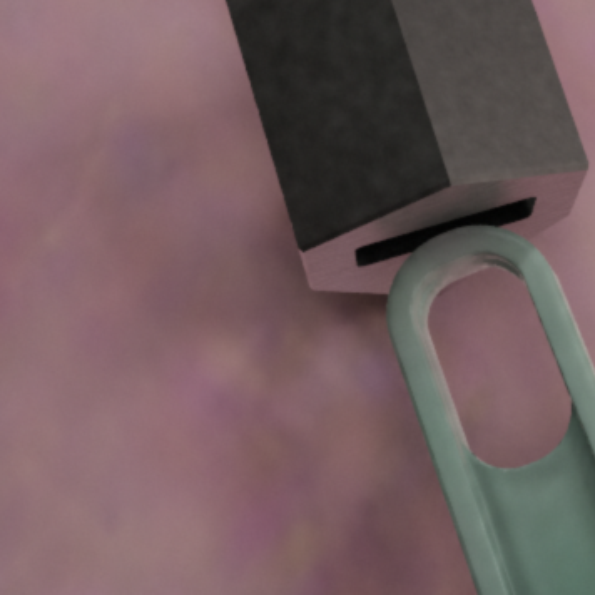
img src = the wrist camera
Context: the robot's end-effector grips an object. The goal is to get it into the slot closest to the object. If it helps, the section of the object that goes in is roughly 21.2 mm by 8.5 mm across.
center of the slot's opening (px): (446, 232)
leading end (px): (449, 239)
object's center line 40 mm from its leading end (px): (567, 552)
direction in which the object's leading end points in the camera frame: [-0.36, -0.89, 0.28]
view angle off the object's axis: 73.4°
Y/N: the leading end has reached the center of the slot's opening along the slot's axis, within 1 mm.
yes
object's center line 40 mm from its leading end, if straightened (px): (552, 559)
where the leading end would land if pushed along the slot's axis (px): (447, 233)
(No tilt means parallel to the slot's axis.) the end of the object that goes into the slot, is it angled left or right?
left
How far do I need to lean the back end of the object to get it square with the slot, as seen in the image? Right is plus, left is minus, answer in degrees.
-2.7°
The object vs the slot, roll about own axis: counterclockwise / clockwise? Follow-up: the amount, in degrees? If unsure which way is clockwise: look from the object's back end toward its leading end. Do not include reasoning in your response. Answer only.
counterclockwise, 13.4°
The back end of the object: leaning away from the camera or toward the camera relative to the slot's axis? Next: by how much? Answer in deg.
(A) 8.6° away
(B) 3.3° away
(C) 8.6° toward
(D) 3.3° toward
D
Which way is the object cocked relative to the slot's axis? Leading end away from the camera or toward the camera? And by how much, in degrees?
away, 3.3°
